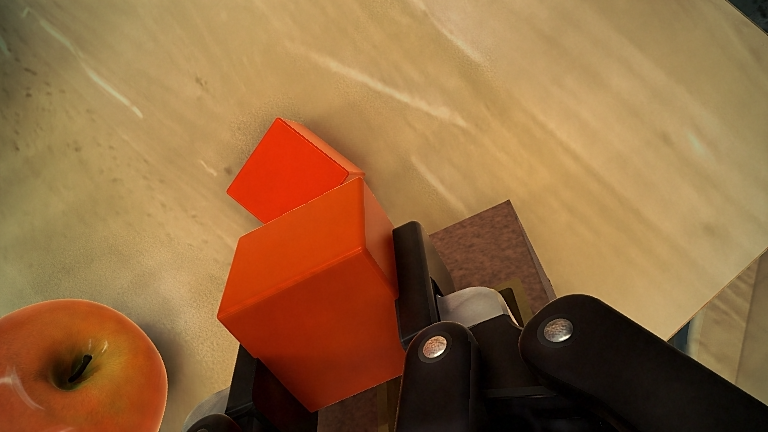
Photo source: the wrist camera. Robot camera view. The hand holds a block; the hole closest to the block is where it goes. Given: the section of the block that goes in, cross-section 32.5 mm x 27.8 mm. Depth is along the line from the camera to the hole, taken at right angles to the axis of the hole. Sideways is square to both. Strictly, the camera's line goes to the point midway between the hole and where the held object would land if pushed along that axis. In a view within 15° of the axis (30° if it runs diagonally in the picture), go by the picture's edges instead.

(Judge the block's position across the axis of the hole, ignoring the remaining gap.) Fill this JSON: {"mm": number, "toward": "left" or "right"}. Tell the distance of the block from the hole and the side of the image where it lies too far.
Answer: {"mm": 14, "toward": "left"}
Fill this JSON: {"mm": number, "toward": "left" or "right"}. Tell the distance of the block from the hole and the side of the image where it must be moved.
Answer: {"mm": 14, "toward": "right"}
